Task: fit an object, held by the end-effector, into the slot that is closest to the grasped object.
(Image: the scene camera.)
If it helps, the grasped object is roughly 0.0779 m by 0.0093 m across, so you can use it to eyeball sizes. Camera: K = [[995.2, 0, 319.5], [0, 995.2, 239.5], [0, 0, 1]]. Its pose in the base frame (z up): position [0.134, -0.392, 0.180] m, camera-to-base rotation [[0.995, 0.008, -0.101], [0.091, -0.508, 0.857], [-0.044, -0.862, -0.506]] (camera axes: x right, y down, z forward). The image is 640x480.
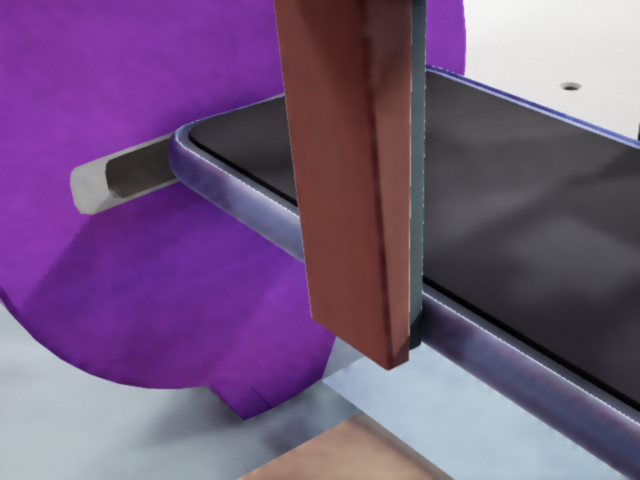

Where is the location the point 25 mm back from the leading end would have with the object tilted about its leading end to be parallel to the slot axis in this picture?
x=359, y=138

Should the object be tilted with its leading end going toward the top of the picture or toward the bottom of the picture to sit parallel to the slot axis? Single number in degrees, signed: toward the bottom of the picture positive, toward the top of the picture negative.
0.0

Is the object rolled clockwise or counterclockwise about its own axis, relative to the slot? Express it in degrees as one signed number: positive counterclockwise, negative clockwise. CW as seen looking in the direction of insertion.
-3.2

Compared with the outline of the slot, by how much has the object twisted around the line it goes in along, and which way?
Clockwise, 3.2°.

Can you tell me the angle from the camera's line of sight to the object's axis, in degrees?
40.0

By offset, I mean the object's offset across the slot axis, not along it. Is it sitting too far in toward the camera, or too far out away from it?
Too far out away from it

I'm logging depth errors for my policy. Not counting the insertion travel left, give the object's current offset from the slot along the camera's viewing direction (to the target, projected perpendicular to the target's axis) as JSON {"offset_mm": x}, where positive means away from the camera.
{"offset_mm": 7.2}

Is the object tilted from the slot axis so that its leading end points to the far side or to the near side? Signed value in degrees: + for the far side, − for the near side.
0.9

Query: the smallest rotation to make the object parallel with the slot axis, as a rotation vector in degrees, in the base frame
[0, 0, 1]

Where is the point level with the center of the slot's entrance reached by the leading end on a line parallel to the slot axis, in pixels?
x=292, y=106

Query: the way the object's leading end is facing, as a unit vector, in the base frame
[-0.67, 0.74, -0.01]

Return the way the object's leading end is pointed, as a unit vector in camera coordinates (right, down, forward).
[-0.60, -0.37, 0.71]

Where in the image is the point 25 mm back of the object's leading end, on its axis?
x=358, y=138

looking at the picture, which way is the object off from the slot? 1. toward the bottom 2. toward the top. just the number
2

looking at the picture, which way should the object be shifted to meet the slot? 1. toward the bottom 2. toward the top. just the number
1

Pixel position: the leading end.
x=293, y=107

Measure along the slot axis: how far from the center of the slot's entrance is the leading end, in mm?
0.4 mm

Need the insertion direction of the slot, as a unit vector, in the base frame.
[-0.68, 0.73, 0.00]

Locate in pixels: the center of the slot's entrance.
x=256, y=127
